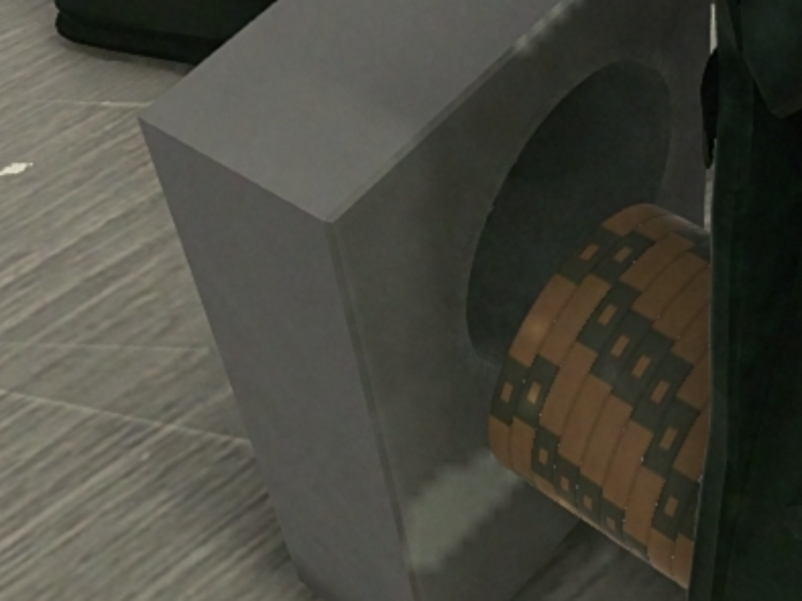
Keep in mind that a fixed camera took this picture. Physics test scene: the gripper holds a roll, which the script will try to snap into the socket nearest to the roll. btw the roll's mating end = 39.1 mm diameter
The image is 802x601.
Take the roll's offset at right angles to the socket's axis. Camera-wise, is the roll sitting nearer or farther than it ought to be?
farther
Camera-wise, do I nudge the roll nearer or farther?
nearer
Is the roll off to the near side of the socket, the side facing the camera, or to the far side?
far
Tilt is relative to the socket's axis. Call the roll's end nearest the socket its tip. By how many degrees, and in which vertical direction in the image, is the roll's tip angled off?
2° up
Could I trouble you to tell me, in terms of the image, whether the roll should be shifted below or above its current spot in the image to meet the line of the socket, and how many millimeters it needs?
Above, 13 mm
